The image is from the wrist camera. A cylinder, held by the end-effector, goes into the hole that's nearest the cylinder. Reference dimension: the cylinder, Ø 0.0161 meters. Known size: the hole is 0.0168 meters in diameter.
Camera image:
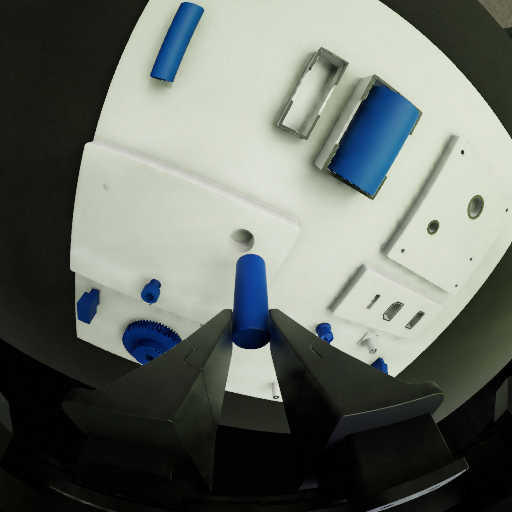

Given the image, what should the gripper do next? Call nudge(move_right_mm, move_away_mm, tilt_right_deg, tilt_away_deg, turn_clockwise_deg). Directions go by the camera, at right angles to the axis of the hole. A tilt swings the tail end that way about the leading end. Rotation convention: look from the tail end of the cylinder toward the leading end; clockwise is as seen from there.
nudge(-6.2, -1.3, 0, -6, 0)

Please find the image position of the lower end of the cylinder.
(250, 265)

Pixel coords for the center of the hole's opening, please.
(241, 241)

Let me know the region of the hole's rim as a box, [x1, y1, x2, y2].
[227, 229, 254, 252]

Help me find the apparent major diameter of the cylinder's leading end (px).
29

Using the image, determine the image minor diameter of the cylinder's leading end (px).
23

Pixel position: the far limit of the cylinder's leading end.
(250, 276)

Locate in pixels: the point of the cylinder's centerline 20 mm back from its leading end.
(250, 290)

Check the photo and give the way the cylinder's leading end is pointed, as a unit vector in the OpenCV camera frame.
[-0.02, -0.59, 0.81]

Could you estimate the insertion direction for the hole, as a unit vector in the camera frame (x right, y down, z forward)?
[-0.02, -0.50, 0.87]

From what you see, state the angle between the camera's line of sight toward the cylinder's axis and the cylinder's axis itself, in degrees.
38

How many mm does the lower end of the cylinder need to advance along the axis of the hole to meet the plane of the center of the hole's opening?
26.3 mm

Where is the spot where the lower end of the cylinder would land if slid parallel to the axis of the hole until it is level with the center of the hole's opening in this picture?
(250, 243)
